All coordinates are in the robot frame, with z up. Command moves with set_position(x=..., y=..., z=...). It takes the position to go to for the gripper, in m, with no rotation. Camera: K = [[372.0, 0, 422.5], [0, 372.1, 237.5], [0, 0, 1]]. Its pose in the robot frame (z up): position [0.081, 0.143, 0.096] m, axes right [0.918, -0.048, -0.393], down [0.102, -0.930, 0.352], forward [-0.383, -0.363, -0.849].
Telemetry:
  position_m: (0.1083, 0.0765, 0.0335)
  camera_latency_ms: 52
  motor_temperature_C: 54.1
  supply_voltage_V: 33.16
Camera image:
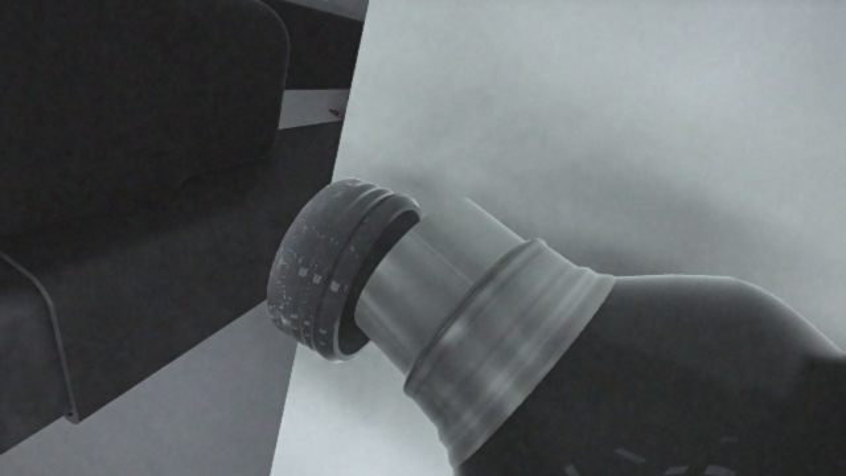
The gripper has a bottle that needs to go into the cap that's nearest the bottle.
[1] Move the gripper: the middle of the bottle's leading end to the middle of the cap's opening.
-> set_position(x=0.0994, y=0.0711, z=0.0331)
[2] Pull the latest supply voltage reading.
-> 33.16 V
